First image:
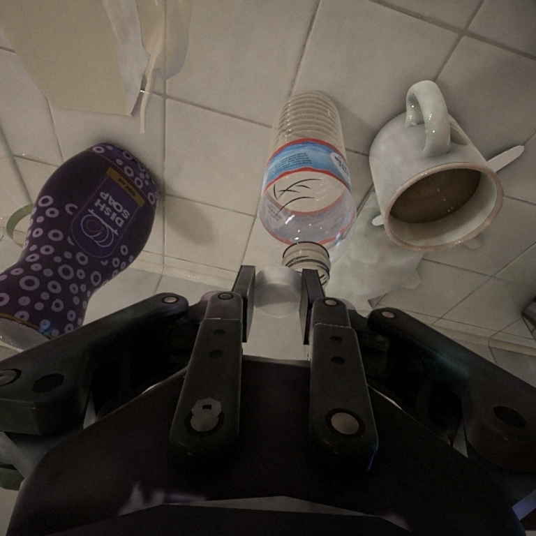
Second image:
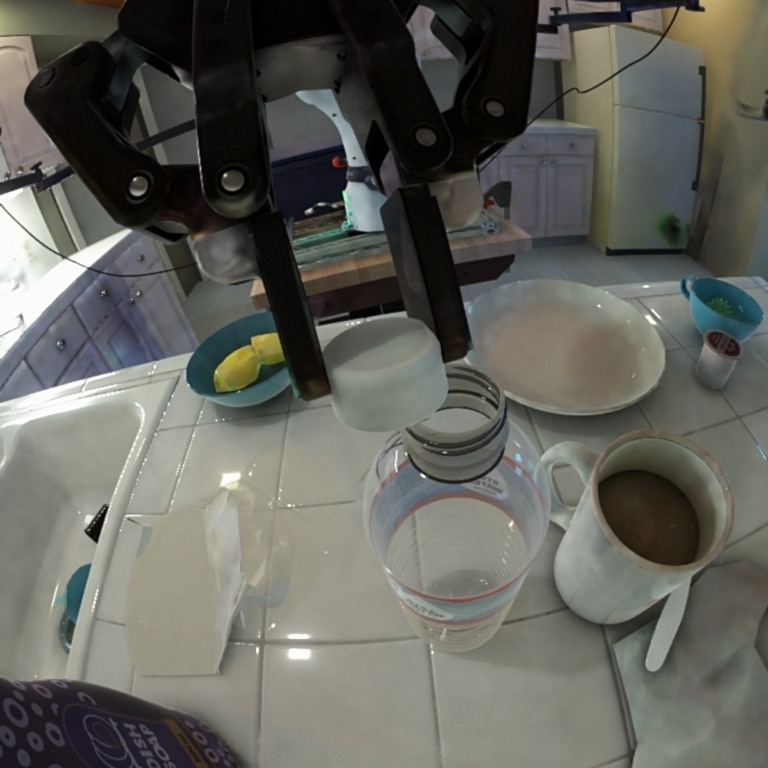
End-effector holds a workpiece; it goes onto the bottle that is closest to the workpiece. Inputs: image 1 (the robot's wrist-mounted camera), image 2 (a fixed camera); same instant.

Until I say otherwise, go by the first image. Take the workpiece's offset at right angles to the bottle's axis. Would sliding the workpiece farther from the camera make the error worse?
No
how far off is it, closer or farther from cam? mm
closer, 2.9 mm
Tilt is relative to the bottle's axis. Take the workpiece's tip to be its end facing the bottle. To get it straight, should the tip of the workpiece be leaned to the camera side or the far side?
Lean it 8° to the camera side.
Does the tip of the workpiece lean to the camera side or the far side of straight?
It leans to the far side, by 8°.
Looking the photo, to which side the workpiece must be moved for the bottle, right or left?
Right
